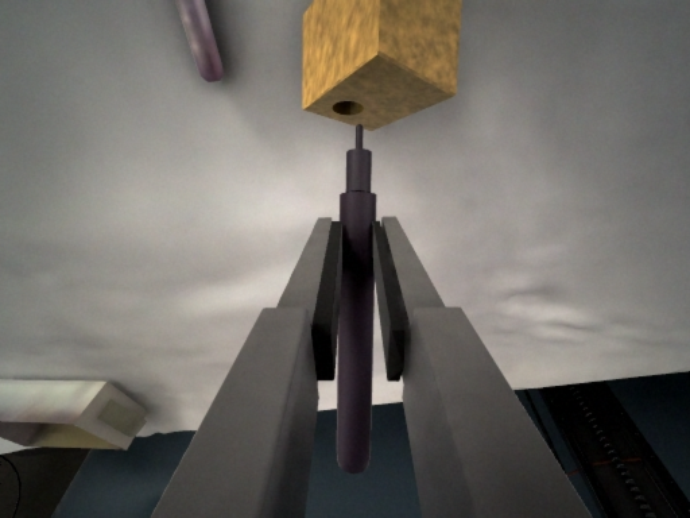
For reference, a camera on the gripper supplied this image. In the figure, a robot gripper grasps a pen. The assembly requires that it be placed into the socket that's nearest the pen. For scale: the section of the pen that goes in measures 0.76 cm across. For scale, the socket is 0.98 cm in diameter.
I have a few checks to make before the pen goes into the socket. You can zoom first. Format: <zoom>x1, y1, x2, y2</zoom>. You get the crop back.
<zoom>310, 50, 490, 230</zoom>
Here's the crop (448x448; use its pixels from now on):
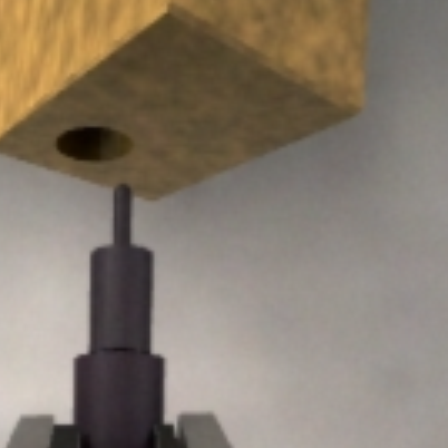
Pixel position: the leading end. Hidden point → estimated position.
(123, 184)
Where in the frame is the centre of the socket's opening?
(94, 145)
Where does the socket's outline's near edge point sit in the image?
(93, 126)
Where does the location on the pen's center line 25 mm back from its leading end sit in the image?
(119, 395)
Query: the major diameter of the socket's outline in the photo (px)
77 px
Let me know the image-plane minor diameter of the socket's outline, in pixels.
35 px
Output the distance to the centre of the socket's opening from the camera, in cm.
9.6 cm
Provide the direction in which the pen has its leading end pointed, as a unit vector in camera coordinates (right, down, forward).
[0.02, -1.00, -0.08]
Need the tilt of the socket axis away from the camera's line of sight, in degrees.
67°
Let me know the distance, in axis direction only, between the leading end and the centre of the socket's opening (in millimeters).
6.6 mm
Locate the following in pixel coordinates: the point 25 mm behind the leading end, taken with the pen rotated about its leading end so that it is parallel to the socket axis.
(117, 395)
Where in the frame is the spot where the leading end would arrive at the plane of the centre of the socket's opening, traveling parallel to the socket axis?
(124, 125)
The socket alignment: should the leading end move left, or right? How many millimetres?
left, 3.7 mm
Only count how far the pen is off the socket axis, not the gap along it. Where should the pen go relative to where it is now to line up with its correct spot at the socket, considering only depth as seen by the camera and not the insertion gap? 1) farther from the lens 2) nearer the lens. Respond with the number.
1
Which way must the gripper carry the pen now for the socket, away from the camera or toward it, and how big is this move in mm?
Away from the camera, 5.3 mm.
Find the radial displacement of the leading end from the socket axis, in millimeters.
6.5 mm
